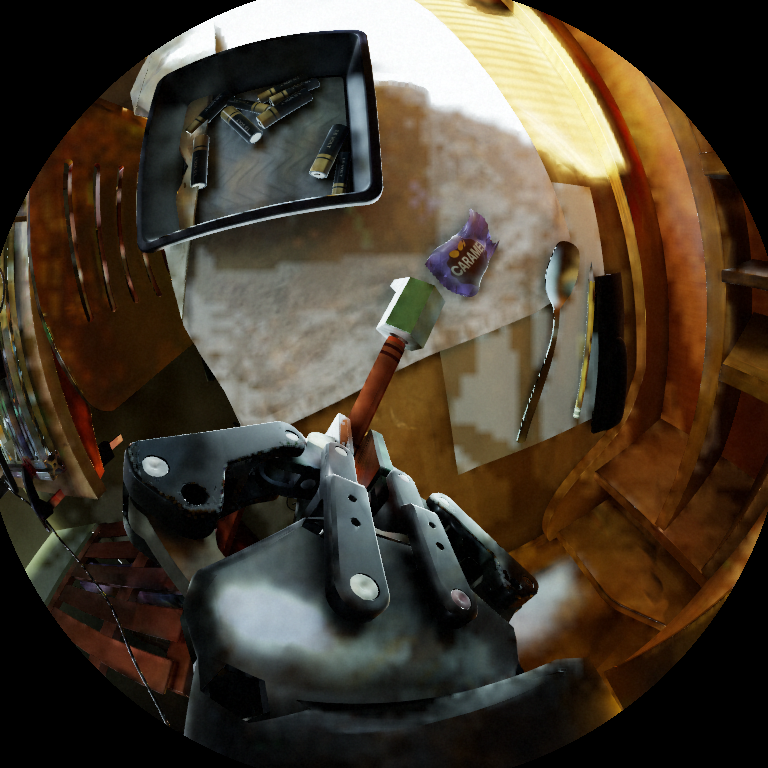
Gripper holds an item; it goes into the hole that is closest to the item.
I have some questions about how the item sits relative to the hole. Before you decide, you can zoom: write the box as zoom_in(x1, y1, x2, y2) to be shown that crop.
zoom_in(340, 300, 460, 420)
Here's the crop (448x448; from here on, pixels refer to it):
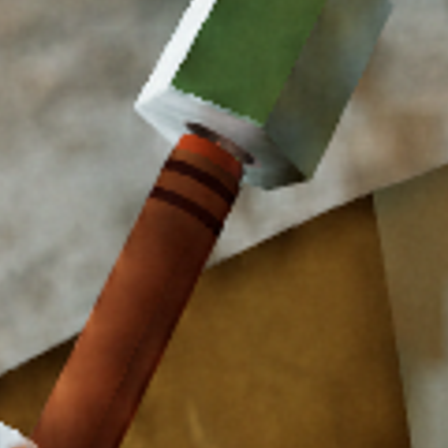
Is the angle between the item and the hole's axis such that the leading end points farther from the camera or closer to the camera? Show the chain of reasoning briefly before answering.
If it were straight, the item would be seen about 72° from end-on
It's seen about 68° from end-on
Its tail end leans 72 - 68 = 4° closer to the camera, so its leading end points farther from the camera
=> farther
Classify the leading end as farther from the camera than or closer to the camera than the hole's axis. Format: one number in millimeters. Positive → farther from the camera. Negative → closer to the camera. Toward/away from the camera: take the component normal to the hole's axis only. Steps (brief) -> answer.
Leading end at (214, 151), hole at (220, 143)
Gap along the axis ≈ 2.1 mm
Pushed straight in, it lands at (220, 140)
Its miss has a component of 3.4 px closer to the camera
Scale that way ≈ 2.12 px/mm
Offset = 3.4 / 2.12 = 1.6 mm
=> -1.6
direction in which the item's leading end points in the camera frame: [0.42, -0.88, 0.22]
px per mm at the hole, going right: 6.5
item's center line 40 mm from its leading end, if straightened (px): (94, 387)
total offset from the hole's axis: 1.6 mm
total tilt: 4 deg
